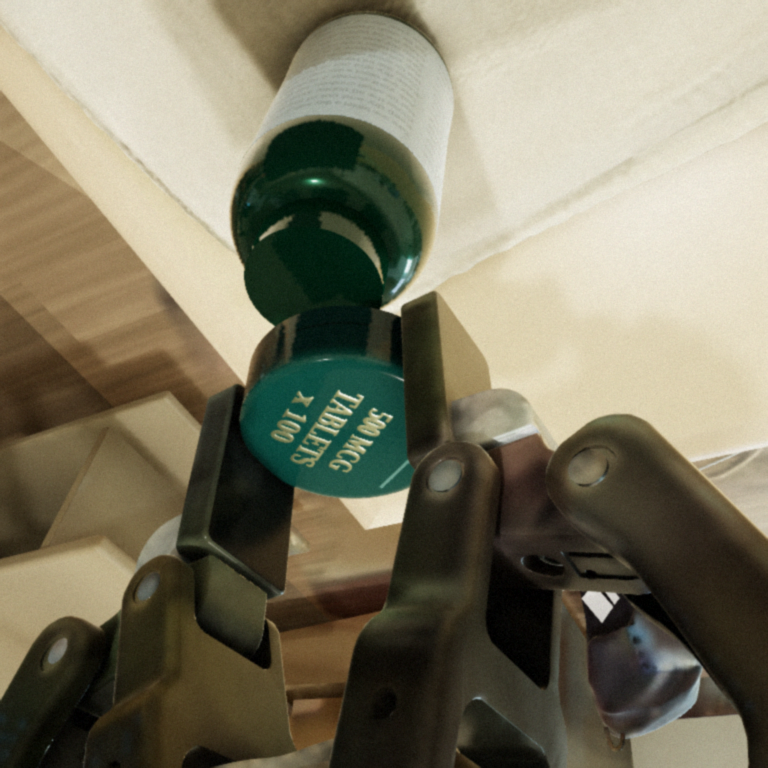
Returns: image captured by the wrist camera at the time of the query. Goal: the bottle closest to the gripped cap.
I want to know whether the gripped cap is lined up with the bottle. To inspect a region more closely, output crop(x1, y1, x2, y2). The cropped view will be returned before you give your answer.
crop(190, 120, 560, 490)
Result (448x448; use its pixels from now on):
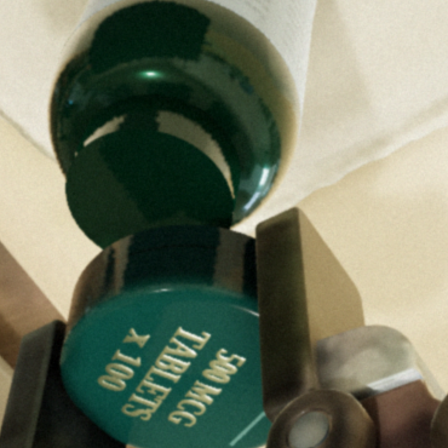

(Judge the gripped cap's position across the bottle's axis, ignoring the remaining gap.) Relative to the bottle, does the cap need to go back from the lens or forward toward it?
Forward toward the lens, 1 mm.

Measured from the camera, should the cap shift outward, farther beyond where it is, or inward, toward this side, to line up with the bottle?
Inward

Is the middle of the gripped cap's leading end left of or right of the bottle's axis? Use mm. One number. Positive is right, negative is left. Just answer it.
12

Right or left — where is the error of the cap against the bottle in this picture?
Right
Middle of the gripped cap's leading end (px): (195, 318)
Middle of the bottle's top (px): (149, 202)
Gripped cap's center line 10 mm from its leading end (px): (191, 364)
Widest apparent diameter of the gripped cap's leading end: 247 px
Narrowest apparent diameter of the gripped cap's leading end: 175 px
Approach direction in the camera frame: [0.11, -0.69, 0.71]
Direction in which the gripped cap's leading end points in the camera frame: [0.03, -0.71, 0.71]
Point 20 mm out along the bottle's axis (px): (126, 276)
